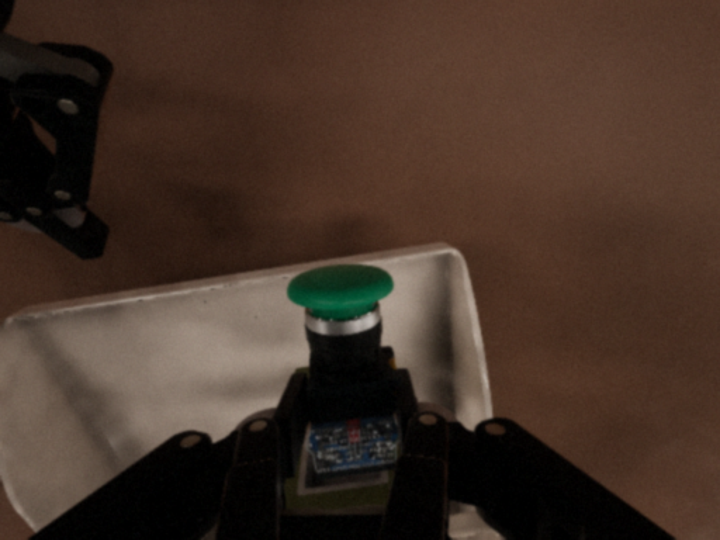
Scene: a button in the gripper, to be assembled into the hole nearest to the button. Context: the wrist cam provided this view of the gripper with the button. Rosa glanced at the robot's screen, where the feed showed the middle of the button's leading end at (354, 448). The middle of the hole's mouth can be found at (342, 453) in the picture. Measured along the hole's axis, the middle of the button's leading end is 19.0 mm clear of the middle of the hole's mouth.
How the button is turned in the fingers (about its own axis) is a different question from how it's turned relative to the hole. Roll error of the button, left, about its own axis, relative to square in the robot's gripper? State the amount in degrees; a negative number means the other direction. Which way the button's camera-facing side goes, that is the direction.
-7
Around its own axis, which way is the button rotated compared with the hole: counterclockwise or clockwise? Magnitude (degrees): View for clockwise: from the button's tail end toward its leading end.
5° counterclockwise
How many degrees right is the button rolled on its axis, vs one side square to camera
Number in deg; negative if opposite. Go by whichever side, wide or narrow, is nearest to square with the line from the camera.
2
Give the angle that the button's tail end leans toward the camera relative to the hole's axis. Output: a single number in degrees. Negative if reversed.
-8
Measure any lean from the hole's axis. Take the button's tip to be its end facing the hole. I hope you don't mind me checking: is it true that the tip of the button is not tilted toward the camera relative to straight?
No
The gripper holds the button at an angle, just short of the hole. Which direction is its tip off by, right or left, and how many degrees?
Left, 7 degrees
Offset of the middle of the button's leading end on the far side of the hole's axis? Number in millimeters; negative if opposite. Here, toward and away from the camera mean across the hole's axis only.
-15.0
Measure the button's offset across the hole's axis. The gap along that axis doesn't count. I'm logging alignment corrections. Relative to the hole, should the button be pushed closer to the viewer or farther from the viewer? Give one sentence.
It should be pushed farther from the viewer.
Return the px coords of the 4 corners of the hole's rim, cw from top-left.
(310, 432), (376, 422), (381, 478), (304, 489)
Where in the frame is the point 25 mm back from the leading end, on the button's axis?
(349, 398)
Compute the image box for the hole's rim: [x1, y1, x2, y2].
[304, 422, 381, 489]
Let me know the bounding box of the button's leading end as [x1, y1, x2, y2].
[316, 421, 397, 480]
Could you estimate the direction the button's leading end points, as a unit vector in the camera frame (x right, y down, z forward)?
[0.07, 0.96, 0.27]
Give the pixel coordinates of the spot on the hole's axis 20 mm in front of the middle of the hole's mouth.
(335, 424)
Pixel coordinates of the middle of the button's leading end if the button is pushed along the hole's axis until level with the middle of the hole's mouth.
(361, 476)
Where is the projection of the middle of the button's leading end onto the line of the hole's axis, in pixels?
(335, 425)
